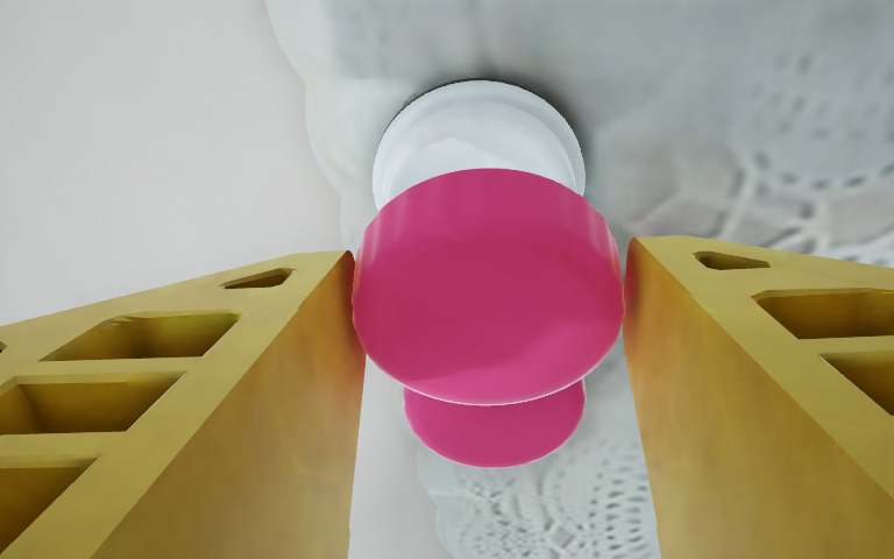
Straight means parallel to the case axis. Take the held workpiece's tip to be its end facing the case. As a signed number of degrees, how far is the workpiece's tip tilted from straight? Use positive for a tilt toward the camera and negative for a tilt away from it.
+8°
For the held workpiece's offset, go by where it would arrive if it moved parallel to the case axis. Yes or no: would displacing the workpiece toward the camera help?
No
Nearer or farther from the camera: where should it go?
farther
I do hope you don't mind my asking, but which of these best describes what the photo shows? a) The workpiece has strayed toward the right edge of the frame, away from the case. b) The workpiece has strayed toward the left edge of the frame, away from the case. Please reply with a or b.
a
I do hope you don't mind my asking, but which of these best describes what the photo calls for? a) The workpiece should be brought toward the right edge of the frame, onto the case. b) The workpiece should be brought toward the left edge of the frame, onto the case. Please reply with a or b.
b
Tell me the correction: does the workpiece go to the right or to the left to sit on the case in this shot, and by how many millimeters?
To the left, 1 millimeter
